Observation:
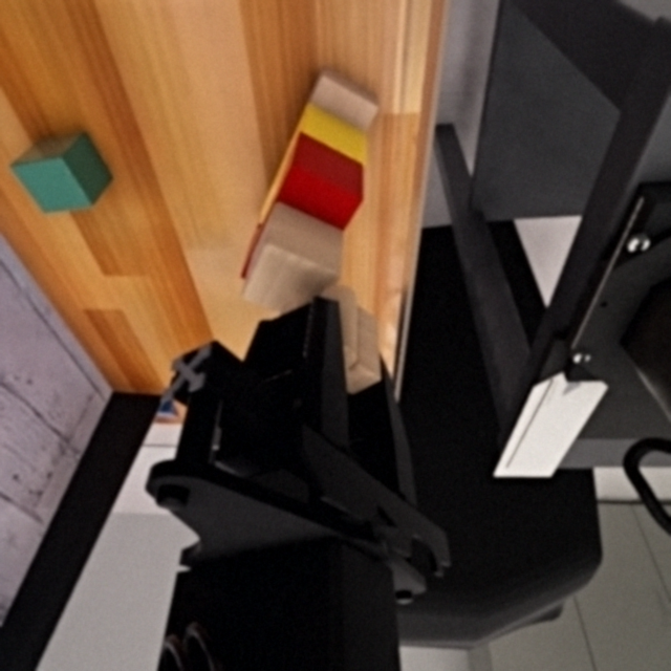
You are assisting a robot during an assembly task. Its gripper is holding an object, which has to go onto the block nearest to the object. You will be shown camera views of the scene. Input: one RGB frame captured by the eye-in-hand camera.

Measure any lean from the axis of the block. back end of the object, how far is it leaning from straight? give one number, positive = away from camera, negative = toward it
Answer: +2°
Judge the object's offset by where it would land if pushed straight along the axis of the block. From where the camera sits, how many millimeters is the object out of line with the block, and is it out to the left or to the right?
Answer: 15 mm, to the right
